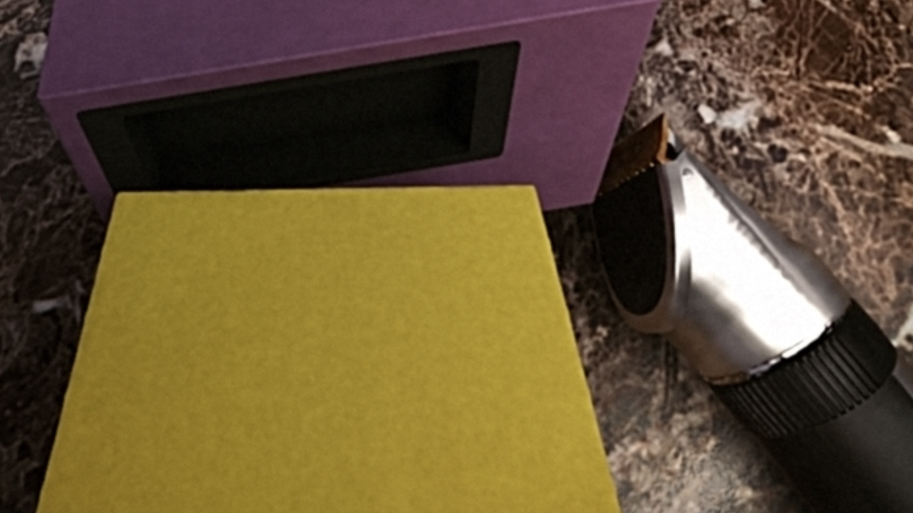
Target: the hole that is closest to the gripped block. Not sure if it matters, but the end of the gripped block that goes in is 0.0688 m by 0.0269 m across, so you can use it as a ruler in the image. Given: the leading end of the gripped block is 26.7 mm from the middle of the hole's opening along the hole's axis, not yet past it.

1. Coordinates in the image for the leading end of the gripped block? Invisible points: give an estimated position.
(325, 233)
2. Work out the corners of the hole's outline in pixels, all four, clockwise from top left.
(120, 116), (479, 58), (469, 153), (157, 204)
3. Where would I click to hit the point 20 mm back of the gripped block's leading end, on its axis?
(326, 337)
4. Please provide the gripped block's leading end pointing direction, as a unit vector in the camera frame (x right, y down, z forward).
[0.01, -0.73, 0.68]
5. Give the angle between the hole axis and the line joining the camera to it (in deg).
47
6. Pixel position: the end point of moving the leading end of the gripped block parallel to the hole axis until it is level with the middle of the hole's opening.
(305, 126)
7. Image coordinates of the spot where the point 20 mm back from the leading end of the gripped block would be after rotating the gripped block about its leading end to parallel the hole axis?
(344, 336)
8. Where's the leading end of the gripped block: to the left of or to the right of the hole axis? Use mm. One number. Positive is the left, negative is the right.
0.1
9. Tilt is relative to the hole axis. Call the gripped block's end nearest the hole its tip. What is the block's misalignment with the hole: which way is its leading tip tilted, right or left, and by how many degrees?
Right, 8 degrees
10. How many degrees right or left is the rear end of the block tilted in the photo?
8° left.
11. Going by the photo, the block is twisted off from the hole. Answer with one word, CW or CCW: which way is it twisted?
CW
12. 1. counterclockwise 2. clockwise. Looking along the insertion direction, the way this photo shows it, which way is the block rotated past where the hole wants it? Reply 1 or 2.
2
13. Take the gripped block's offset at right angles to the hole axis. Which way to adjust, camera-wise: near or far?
Far.
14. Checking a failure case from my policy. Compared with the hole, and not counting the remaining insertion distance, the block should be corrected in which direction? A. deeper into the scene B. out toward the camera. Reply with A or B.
A
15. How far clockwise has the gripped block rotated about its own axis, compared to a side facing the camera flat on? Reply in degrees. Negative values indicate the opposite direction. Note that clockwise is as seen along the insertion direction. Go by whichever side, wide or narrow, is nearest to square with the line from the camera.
-1
